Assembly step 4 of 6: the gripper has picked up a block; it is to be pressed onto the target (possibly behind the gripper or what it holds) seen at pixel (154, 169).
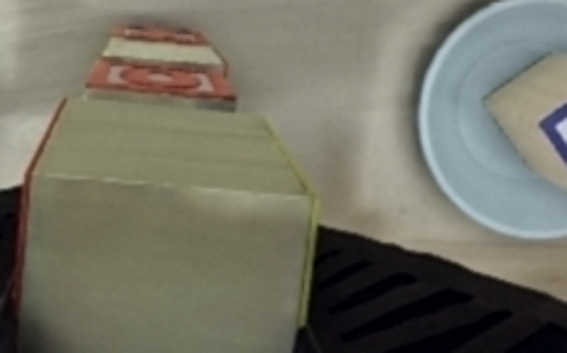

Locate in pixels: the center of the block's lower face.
[154, 198]
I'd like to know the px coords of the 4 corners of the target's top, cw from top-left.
[85, 82], [238, 96], [223, 255], [69, 241]
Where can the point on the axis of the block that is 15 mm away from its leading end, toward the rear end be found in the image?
[156, 251]
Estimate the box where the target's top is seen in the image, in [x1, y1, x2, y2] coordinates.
[69, 82, 238, 255]
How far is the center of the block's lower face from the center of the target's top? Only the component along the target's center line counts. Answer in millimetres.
22.2 mm
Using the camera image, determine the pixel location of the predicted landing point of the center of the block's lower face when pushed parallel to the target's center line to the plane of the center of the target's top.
[152, 152]
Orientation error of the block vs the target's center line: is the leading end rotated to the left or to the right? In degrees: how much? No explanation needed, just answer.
0°
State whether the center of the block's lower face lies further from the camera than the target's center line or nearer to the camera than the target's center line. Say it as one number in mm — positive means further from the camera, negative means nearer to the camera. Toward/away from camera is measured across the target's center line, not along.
-3.2
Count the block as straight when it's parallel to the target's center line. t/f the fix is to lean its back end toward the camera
true
